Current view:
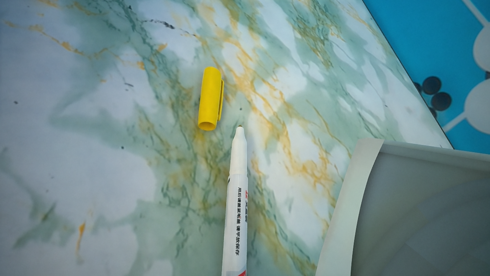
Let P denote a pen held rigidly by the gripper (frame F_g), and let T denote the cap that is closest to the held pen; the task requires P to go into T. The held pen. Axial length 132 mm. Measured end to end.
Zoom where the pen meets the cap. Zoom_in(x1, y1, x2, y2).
zoom_in(180, 70, 340, 230)
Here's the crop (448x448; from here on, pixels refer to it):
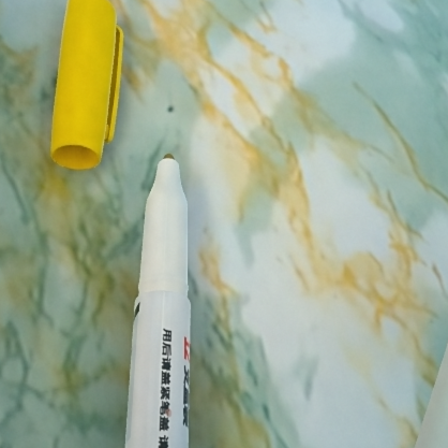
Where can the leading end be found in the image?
[168, 154]
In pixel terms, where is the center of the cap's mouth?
[75, 157]
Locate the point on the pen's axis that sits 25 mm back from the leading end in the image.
[164, 264]
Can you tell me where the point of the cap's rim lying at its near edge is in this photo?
[75, 145]
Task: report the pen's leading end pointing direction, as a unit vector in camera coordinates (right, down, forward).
[0.02, -0.84, 0.55]
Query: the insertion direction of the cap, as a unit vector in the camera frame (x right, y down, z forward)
[0.03, -0.87, 0.50]
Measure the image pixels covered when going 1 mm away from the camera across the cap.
2.5
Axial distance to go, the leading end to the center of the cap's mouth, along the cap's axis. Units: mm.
2.3 mm
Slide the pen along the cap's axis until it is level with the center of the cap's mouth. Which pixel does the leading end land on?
[169, 144]
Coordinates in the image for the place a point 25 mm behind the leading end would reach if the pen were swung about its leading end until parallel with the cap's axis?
[164, 267]
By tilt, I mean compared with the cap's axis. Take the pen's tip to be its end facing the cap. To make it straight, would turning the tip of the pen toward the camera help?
Yes
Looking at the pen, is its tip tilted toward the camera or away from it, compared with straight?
away
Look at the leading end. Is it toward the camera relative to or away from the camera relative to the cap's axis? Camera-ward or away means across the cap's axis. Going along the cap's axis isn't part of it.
Toward
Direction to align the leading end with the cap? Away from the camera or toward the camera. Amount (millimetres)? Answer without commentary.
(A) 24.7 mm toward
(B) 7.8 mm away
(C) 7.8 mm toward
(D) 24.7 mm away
B
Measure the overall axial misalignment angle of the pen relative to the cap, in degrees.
3.4
